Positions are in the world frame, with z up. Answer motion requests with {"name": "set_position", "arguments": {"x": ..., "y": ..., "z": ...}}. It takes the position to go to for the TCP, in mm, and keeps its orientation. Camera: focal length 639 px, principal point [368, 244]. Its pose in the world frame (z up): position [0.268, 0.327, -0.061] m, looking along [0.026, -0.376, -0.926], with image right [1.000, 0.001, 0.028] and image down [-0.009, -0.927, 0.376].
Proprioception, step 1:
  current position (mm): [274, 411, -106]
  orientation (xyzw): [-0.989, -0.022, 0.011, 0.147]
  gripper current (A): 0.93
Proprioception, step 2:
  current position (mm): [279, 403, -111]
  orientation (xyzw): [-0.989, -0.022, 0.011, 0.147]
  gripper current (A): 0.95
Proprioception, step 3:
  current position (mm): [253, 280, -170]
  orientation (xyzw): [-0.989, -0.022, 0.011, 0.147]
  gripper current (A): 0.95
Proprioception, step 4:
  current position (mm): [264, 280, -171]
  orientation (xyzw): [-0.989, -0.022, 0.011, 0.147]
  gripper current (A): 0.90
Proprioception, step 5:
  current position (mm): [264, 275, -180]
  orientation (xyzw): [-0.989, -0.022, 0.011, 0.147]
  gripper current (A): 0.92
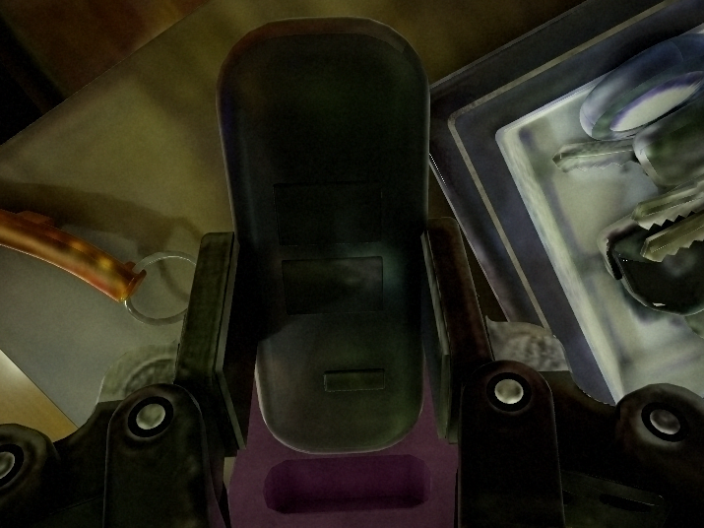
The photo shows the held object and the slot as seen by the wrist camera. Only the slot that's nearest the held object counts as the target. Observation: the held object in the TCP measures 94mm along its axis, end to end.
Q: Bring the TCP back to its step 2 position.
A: {"name": "set_position", "arguments": {"x": 279, "y": 403, "z": -111}}
